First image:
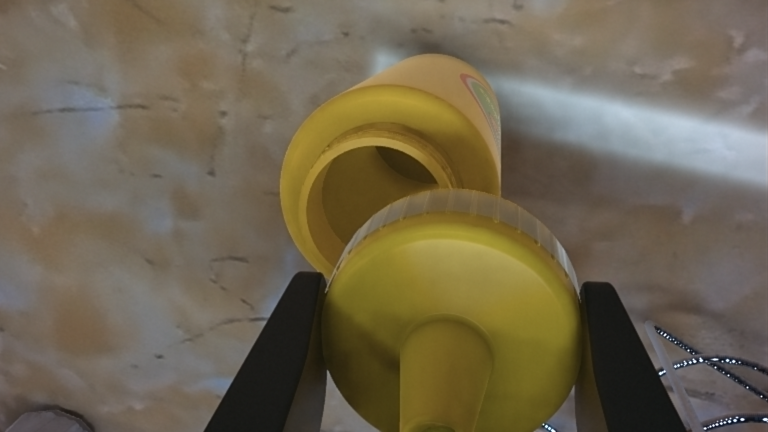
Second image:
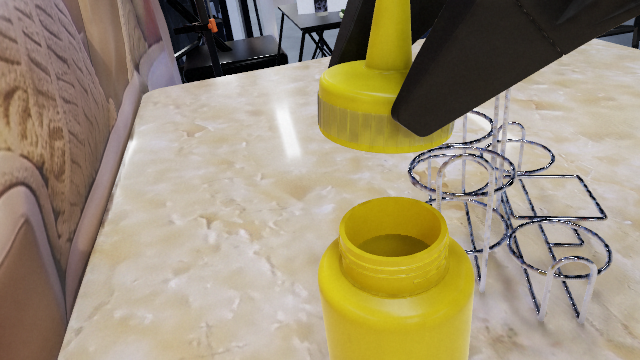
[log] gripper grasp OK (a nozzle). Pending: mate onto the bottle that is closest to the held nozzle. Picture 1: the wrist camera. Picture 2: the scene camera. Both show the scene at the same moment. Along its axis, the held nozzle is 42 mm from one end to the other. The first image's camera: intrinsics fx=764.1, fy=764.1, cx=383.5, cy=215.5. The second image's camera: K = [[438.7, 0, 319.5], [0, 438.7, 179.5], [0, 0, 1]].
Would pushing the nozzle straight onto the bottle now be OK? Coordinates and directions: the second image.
Not yet. Tilt the nozzle's tail end 6° left and 2° closer to the camera, pivoting on its leading end. Shift the nozzle 17.9 mm closer to the camera. Then push it straight on.
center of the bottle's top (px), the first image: (375, 216)
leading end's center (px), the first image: (454, 300)
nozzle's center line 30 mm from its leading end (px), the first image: (438, 412)
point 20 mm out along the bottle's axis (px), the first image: (357, 247)
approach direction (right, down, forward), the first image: [0.14, -0.26, 0.95]
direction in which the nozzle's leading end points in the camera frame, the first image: [0.15, -0.36, 0.92]
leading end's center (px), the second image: (384, 126)
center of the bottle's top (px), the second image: (392, 225)
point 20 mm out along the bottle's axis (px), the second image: (389, 163)
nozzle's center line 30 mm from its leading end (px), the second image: (391, 17)
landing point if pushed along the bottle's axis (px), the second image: (387, 191)
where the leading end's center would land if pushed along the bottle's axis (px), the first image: (461, 256)
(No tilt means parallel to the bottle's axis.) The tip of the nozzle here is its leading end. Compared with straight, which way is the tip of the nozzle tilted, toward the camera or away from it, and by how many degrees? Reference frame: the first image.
Toward the camera, 6°
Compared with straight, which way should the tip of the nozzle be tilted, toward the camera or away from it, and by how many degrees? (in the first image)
Away from the camera, 6°
